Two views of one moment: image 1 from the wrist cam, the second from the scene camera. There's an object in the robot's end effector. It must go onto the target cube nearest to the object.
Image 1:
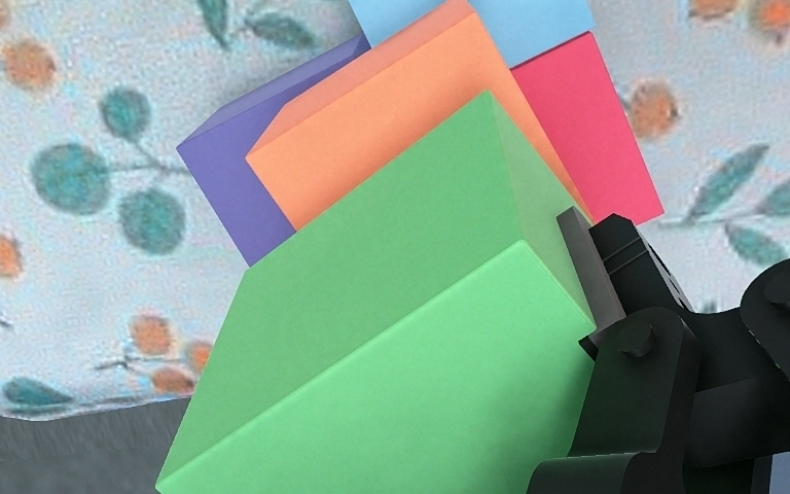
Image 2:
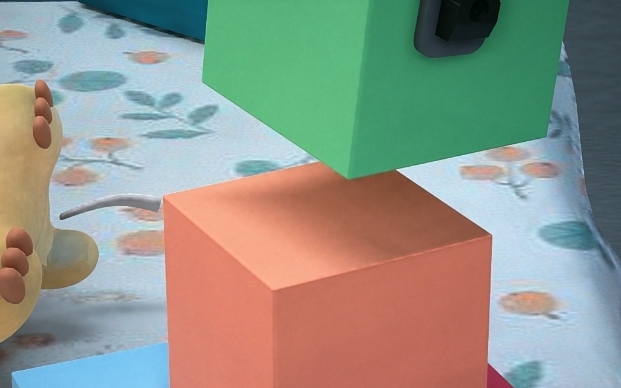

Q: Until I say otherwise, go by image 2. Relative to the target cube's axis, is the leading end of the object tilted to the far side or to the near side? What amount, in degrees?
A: 1 deg to the far side
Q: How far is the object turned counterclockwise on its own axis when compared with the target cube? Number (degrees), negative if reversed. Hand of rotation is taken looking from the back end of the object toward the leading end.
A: 7
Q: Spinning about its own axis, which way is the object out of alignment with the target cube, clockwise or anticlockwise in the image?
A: It's out anticlockwise.
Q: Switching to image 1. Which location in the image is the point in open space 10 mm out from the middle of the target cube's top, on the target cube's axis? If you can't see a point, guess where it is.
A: (428, 211)
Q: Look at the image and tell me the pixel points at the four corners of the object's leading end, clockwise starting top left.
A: (243, 271), (487, 87), (662, 313), (426, 453)
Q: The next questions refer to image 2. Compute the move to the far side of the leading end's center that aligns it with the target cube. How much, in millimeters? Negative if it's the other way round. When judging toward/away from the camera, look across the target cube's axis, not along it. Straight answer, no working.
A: -5.3
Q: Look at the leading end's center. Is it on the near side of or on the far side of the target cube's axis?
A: Far side
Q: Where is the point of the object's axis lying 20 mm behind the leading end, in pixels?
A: (380, 43)
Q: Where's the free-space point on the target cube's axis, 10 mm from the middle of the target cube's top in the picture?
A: (324, 181)
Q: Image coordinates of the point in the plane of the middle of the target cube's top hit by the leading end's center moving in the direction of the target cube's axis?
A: (371, 206)
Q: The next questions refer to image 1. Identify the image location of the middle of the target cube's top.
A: (427, 199)
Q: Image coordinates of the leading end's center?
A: (453, 292)
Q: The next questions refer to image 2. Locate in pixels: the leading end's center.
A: (372, 109)
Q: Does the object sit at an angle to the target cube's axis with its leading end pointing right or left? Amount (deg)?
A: 6 deg left
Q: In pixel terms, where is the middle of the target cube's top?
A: (323, 213)
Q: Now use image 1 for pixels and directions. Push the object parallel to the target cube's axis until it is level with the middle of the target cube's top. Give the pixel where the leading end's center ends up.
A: (448, 246)
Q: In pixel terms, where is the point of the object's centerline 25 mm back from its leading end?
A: (456, 353)
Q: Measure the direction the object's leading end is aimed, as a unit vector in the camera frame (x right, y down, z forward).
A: [0.04, -0.46, 0.89]
